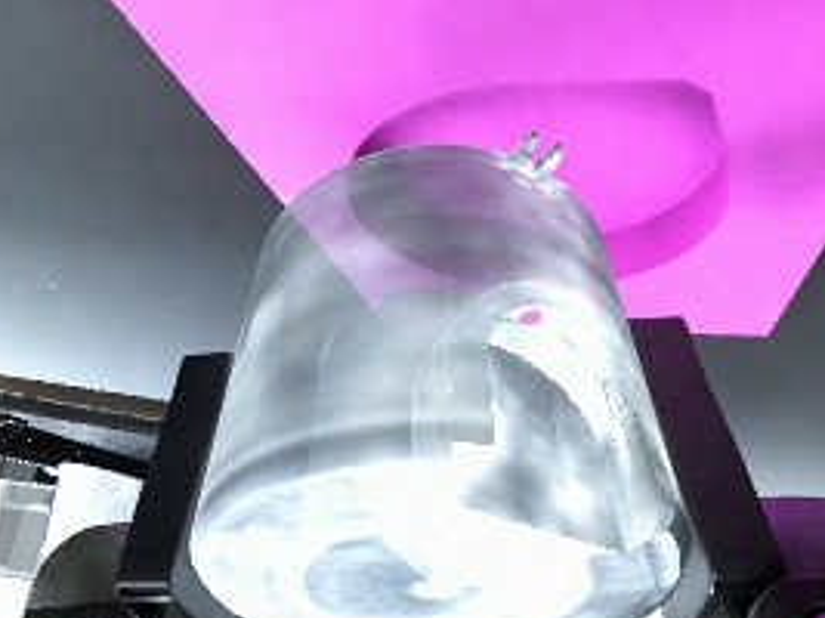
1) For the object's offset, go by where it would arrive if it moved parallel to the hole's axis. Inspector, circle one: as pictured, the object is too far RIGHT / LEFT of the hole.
Left
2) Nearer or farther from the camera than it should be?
farther
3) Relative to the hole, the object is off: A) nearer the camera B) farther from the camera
B
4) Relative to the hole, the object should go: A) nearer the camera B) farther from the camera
A
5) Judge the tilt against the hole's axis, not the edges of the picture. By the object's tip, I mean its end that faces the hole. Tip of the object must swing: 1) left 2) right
2
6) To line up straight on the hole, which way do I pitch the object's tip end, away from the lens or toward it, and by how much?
Toward the lens, 25°
